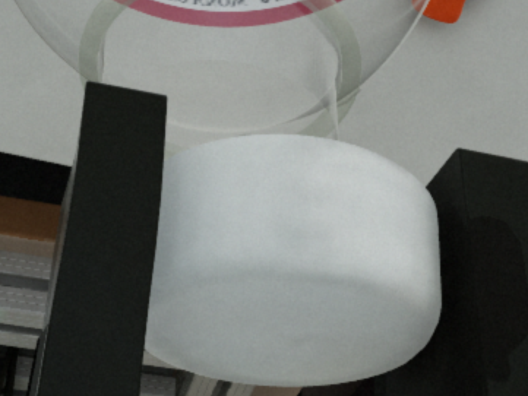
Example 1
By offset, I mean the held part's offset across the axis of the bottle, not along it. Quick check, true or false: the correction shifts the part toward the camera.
True

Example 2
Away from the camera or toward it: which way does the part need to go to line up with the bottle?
toward

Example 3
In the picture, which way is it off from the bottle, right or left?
right

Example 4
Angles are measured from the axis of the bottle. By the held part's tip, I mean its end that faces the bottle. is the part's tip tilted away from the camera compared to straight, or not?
no
